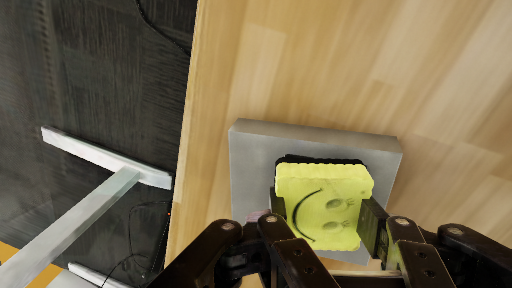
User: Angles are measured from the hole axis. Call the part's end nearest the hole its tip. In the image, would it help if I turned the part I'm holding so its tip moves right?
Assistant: Yes

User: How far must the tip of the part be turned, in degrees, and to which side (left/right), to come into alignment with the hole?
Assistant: 13 degrees, right

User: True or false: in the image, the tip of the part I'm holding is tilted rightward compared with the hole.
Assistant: False

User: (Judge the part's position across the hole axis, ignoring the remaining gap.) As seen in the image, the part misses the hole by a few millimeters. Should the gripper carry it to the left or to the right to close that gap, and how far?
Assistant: To the right, 3.1 mm

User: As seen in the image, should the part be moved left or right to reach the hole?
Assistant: Right

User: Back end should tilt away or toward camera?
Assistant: away

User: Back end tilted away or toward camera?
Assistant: toward

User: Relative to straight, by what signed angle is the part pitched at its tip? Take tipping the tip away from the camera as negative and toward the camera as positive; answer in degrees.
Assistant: -3°

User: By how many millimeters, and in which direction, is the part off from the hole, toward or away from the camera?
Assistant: 9.5 mm toward the camera
